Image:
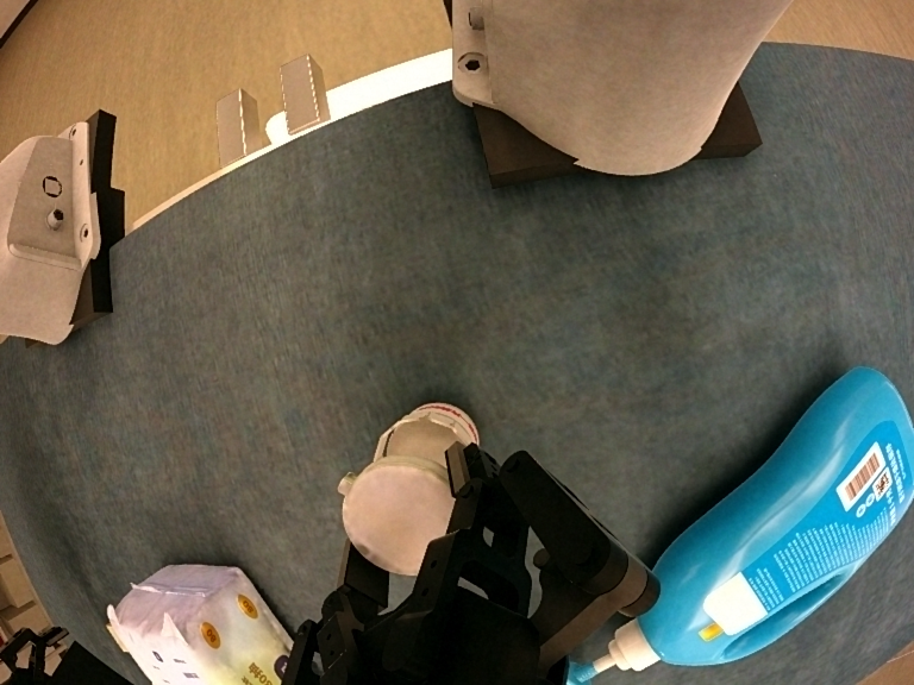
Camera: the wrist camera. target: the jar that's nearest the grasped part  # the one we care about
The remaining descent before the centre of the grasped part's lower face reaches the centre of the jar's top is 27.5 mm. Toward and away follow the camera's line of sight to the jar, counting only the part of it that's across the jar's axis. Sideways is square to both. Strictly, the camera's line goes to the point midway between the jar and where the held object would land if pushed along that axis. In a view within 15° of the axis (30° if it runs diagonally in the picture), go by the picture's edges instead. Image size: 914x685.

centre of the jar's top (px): x=423, y=467
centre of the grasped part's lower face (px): x=409, y=510
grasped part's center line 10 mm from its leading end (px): x=404, y=520
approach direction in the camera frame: [0.13, -0.06, 0.99]
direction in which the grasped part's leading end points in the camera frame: [0.10, -0.04, 0.99]
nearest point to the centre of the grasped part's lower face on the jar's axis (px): x=410, y=489
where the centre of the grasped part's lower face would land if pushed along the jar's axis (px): x=422, y=486
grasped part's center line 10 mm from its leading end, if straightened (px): x=404, y=520

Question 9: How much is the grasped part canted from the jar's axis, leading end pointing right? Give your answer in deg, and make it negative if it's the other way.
-1

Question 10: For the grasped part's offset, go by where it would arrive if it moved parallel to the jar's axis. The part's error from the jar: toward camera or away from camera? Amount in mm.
Away from camera, 9.4 mm.

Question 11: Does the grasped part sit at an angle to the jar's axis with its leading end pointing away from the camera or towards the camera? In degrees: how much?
away, 2°
